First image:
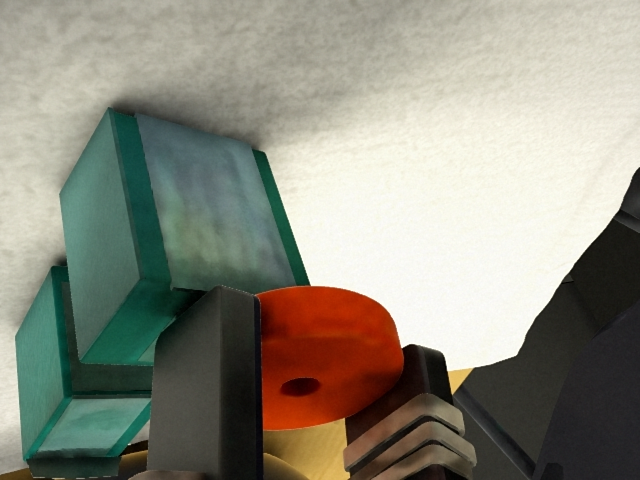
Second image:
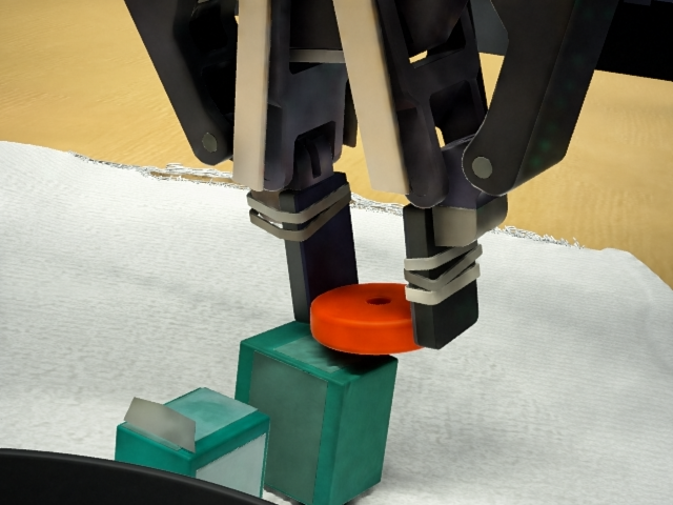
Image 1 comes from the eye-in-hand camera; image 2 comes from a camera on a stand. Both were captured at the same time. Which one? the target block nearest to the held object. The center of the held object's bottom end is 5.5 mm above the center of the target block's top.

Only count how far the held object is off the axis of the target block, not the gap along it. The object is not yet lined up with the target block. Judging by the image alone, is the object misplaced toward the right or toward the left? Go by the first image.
Toward the right
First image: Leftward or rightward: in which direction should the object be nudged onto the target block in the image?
Leftward
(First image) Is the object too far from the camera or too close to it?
Too far from the camera, by 0.8 mm.
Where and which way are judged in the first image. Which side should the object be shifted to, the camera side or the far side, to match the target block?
The camera side, 0.8 mm.
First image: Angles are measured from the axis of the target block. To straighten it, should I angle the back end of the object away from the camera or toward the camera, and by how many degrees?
Away from the camera, 3.7 degrees
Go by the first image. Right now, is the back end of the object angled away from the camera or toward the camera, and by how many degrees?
Toward the camera, 3.7 degrees
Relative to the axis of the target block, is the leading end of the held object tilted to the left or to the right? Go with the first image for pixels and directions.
Right
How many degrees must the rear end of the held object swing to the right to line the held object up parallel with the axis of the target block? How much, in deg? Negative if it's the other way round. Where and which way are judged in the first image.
8.2
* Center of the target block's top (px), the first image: [202, 335]
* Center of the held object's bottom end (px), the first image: [293, 340]
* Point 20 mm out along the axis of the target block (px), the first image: [227, 441]
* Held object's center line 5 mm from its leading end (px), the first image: [297, 365]
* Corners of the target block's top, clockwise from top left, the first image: [144, 283], [320, 303], [246, 374], [79, 368]
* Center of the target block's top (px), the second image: [320, 345]
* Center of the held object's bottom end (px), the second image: [379, 333]
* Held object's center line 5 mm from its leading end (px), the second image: [378, 315]
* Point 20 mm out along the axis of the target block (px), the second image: [329, 276]
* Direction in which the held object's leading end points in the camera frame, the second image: [0.03, 0.96, 0.26]
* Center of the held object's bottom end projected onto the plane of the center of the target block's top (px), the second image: [376, 352]
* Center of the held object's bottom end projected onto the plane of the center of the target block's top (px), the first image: [285, 314]
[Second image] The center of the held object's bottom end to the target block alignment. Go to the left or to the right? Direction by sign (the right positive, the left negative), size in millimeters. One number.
-15.1
